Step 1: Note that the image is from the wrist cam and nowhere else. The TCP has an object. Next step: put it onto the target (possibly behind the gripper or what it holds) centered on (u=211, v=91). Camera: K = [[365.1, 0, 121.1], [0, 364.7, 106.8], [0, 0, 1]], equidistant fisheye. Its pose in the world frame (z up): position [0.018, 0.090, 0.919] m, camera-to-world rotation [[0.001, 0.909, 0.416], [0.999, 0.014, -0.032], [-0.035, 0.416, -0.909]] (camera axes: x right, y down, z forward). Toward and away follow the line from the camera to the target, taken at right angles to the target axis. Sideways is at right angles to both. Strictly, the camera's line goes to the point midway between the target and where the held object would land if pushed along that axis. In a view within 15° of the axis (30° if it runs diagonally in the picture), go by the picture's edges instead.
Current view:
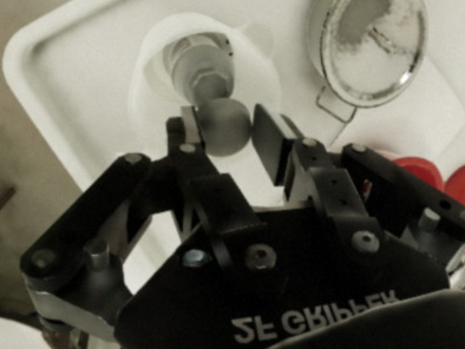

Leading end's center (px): (220, 124)
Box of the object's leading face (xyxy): [190, 98, 250, 148]
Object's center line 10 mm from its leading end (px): (224, 137)
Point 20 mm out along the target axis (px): (218, 106)
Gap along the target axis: 29.1 mm
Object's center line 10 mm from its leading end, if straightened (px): (225, 134)
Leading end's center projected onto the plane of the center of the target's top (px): (209, 100)
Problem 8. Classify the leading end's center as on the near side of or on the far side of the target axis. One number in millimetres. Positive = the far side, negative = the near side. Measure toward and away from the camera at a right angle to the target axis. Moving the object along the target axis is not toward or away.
4.6
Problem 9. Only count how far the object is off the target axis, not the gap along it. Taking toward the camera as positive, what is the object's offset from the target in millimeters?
-4.6 mm
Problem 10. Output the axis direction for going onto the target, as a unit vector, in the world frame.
[0.00, 0.00, -1.00]
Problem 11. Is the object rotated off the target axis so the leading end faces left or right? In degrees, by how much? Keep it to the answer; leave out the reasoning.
4.2 degrees right
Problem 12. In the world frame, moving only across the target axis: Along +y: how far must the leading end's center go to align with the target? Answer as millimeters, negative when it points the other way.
0.3
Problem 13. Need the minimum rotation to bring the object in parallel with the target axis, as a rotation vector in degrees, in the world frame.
[0, -8, 0]
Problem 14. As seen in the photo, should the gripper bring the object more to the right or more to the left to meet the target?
It should bring it more to the right.
